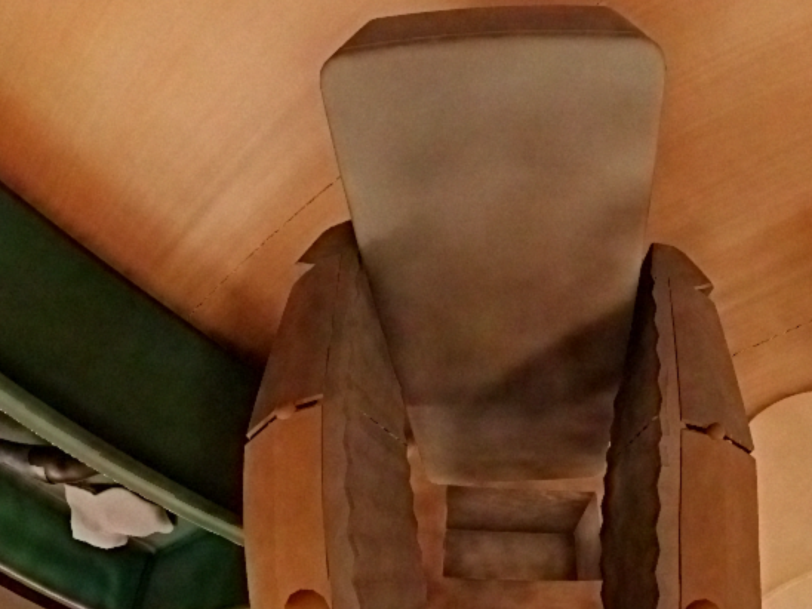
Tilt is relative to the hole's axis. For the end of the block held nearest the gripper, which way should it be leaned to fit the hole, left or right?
right
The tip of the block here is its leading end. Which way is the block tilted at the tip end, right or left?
Right
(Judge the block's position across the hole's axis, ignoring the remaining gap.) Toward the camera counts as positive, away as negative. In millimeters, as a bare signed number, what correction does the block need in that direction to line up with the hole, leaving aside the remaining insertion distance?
17.5
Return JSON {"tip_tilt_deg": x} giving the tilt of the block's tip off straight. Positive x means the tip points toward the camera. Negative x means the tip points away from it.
{"tip_tilt_deg": -3}
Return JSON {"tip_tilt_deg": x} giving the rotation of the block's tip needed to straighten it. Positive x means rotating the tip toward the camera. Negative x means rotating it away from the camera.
{"tip_tilt_deg": 3}
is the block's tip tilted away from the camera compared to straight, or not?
yes
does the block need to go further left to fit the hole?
no
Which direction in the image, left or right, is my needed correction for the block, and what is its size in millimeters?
Right, 11.3 mm
